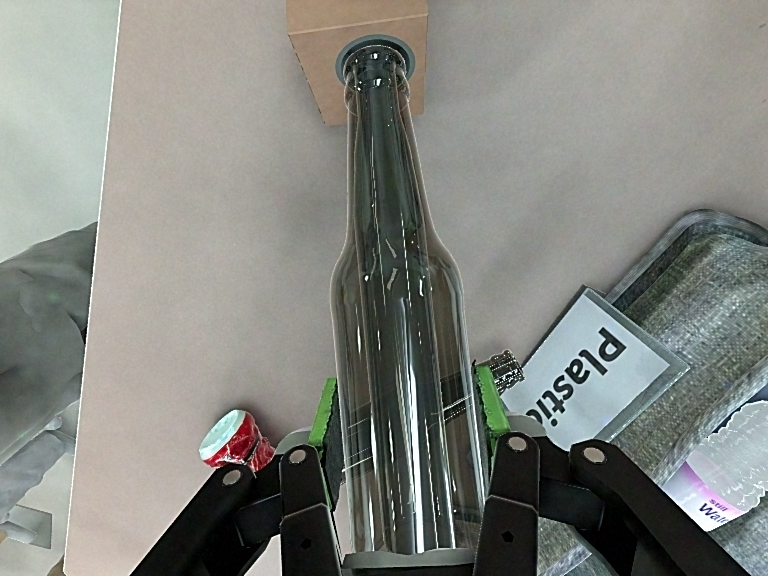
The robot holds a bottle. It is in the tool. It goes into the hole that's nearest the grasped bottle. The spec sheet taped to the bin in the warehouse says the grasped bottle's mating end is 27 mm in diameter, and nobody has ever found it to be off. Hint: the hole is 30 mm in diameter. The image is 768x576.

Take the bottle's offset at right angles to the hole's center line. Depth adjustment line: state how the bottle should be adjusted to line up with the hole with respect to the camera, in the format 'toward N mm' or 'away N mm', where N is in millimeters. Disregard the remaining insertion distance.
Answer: away 6.5 mm
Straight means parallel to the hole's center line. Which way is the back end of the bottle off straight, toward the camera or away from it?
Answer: Away from the camera, by 5°.
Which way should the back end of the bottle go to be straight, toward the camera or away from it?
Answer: Toward the camera, by 5°.
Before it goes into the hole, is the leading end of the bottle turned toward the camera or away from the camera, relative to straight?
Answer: toward
